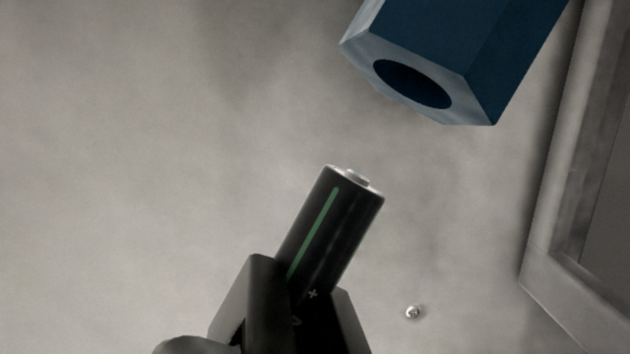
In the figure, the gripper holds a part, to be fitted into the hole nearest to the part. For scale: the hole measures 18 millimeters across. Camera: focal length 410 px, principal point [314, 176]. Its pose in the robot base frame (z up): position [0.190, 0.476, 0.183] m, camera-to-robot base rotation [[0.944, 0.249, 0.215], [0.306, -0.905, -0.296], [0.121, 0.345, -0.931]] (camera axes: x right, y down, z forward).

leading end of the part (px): [359, 174]
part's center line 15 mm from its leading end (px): [322, 237]
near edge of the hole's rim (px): [419, 71]
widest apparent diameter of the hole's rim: 89 px
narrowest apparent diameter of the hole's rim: 29 px
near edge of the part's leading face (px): [357, 177]
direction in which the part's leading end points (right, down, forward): [0.48, -0.87, -0.14]
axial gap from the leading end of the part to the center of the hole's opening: 0.0213 m
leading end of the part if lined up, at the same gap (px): [358, 174]
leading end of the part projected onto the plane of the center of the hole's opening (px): [413, 83]
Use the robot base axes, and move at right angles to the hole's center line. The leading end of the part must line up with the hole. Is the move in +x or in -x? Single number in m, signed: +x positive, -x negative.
+0.0003
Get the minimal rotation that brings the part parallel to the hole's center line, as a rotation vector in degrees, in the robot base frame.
[-8, 1, -4]
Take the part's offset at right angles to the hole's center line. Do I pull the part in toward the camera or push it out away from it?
Push it out away from the camera, 1.6 mm.
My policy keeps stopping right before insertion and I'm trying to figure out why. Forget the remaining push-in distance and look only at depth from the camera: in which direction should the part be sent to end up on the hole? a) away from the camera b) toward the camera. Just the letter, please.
a
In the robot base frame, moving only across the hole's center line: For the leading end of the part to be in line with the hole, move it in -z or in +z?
-z
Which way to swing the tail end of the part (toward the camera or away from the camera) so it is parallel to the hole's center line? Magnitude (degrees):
9 deg toward
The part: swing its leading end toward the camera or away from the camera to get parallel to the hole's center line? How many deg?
9 deg away
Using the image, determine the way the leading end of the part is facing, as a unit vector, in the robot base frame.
[0.21, 0.97, -0.11]
